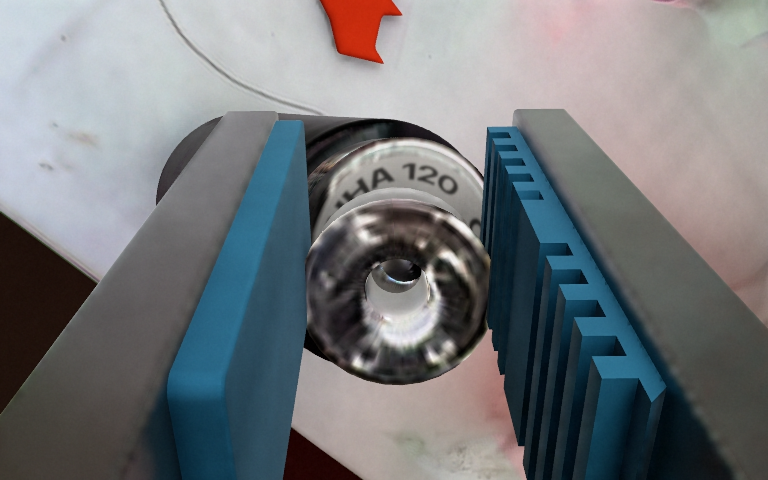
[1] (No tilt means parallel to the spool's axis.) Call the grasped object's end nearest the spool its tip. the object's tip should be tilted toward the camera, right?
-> yes
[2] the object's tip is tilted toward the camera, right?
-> no
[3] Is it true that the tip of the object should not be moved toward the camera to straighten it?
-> No
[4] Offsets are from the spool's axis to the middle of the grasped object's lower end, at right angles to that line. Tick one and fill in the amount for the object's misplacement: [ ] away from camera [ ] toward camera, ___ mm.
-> Toward camera, 4 mm
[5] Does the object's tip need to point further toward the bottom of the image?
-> Yes
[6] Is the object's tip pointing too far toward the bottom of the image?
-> No
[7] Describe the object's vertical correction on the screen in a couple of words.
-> Move it up
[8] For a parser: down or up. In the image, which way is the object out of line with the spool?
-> down
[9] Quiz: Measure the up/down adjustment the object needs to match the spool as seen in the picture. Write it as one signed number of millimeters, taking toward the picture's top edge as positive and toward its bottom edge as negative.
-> +2 mm
